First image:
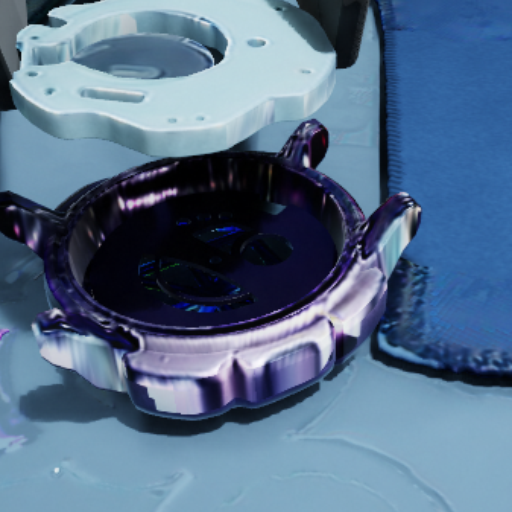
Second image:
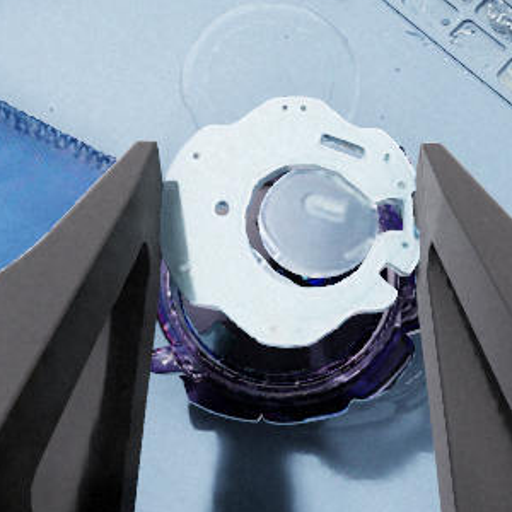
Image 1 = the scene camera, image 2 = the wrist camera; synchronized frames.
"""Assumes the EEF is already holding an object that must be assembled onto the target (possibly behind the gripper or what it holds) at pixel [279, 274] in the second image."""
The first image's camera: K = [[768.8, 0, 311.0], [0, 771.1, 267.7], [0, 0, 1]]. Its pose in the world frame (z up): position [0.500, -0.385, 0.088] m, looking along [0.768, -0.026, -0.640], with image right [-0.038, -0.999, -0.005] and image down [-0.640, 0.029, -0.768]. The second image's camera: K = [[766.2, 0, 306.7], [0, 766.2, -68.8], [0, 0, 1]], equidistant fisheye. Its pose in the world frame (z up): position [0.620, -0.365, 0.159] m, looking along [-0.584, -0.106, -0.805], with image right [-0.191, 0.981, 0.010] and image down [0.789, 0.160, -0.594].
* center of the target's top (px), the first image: (215, 259)
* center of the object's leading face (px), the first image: (177, 70)
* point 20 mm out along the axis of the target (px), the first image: (203, 147)
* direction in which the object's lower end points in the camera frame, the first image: [-0.03, 0.75, 0.66]
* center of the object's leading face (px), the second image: (290, 221)
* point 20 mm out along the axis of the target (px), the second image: (277, 252)
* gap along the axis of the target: 0.0326 m
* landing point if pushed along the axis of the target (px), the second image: (292, 263)
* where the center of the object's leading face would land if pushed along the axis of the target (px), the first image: (202, 270)
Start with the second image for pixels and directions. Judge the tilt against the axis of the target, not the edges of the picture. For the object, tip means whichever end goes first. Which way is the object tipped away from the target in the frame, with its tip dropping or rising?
dropping
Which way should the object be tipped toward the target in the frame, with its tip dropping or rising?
rising
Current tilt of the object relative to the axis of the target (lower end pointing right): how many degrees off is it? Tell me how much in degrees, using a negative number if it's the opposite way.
+1
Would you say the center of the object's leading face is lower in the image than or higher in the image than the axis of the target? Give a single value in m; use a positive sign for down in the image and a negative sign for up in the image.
-0.0021
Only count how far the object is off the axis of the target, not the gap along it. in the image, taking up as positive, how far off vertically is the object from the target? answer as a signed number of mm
+2.1 mm
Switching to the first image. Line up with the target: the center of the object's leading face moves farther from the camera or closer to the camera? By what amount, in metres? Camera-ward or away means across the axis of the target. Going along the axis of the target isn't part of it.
farther, 0.0022 m
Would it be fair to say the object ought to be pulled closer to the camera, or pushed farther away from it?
pushed
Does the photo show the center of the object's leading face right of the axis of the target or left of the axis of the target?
left
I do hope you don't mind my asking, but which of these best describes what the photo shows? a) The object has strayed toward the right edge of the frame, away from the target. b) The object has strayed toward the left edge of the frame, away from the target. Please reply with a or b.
b
